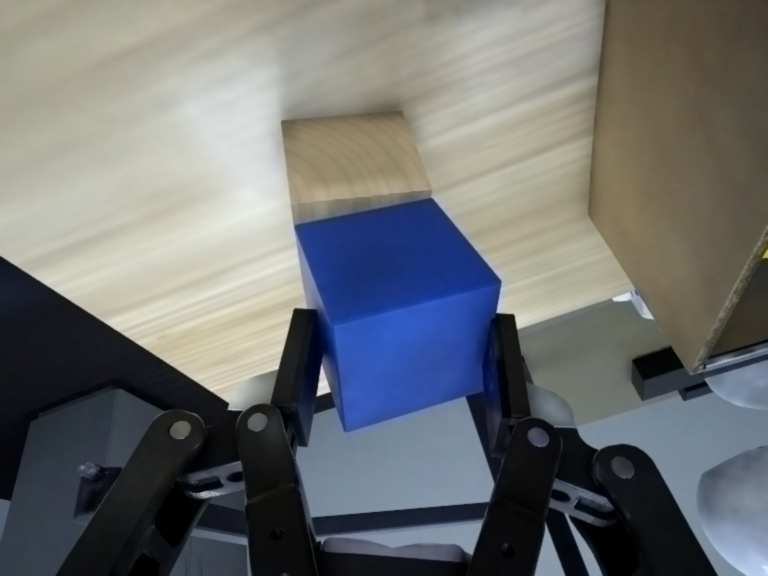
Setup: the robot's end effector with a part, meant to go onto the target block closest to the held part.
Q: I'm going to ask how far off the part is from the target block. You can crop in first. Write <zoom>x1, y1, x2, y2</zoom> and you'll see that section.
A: <zoom>220, 90, 570, 440</zoom>
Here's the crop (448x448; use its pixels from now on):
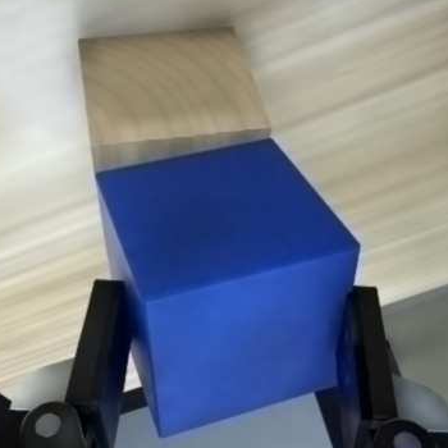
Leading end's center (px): (189, 226)
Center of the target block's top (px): (183, 199)
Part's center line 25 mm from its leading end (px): (218, 280)
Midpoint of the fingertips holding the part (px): (235, 295)
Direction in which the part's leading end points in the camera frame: [-0.33, -0.61, 0.72]
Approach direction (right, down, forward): [-0.19, -0.78, 0.60]
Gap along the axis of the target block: 10.9 mm
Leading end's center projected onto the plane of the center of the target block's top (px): (183, 200)
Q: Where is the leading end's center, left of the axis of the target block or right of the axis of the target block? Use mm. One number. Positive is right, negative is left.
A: 0.0
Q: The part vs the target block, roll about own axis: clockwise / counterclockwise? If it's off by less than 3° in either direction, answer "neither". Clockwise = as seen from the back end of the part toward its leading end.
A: neither
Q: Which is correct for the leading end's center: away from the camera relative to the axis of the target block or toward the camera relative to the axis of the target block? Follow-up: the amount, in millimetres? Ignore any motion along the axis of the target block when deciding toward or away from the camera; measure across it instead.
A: 0.4 mm away
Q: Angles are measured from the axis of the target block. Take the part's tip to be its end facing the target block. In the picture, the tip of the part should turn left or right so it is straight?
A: right
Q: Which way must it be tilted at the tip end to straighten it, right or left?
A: right
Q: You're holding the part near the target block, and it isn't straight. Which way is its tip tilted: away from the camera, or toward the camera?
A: away
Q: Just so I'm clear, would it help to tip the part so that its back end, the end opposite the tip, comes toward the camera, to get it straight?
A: No
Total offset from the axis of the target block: 0.4 mm
